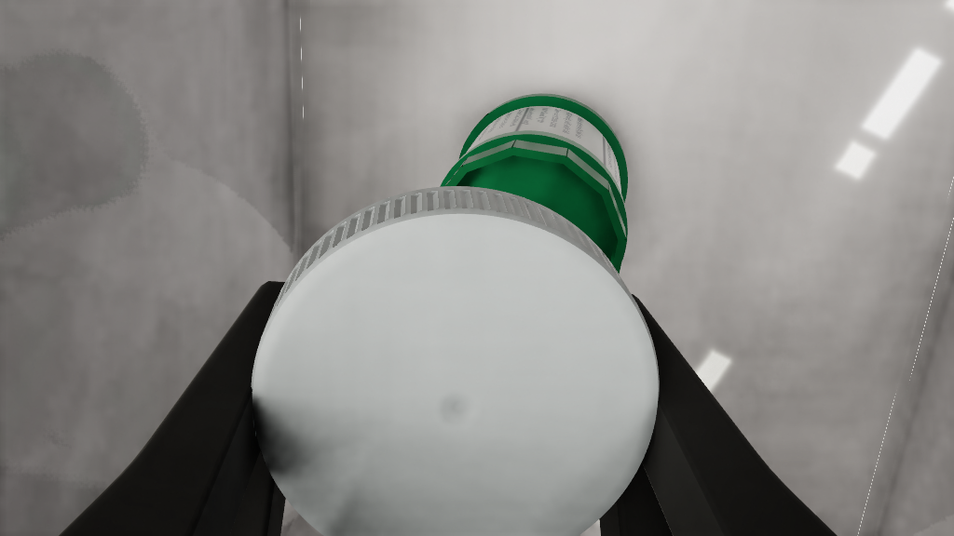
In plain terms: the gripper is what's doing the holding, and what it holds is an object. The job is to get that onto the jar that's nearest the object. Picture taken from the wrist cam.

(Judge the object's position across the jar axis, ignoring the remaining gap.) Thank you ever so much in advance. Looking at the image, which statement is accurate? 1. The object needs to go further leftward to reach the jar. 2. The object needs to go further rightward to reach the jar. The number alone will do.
2
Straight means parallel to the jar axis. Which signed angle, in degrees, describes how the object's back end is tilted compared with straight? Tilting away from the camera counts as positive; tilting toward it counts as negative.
-5°
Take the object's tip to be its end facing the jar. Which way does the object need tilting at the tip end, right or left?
Right
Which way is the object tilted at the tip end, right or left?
Left
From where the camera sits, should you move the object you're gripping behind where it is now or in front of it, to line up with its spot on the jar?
Behind
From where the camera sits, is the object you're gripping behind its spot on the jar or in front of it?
In front
